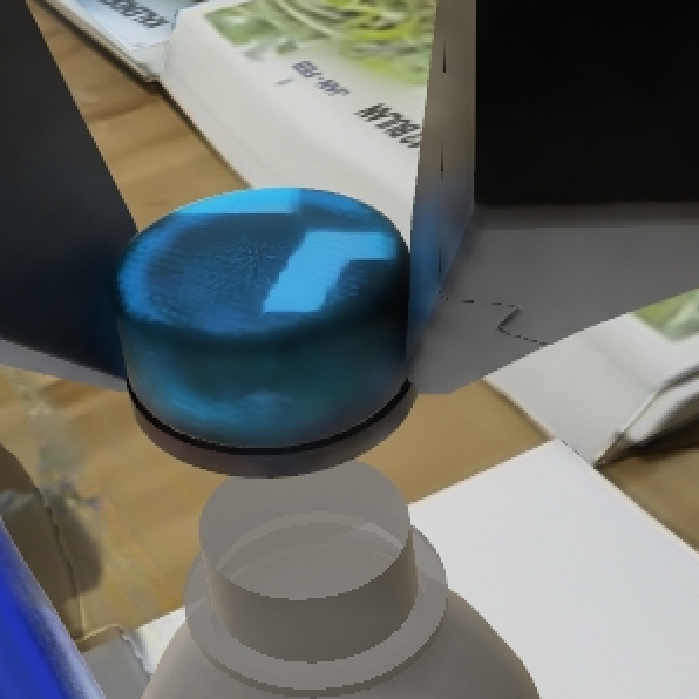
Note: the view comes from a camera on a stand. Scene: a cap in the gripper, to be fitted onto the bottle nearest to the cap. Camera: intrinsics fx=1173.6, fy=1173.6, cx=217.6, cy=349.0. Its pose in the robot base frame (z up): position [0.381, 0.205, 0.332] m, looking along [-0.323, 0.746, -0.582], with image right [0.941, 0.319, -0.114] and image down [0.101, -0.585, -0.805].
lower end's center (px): (273, 379)
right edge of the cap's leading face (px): (418, 364)
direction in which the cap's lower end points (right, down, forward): [0.12, 0.80, 0.59]
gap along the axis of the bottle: 2.42 cm
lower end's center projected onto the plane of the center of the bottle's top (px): (290, 535)

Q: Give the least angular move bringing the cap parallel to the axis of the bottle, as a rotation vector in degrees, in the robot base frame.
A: [-1, 0, 0]

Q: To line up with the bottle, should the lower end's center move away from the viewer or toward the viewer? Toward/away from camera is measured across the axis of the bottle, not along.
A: away

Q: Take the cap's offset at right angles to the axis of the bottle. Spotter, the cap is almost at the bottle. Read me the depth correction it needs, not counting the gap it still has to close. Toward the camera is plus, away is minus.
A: -2.4 mm

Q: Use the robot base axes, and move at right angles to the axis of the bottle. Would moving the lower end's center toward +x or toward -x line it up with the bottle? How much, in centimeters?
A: 0.09 cm +x
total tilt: 1°
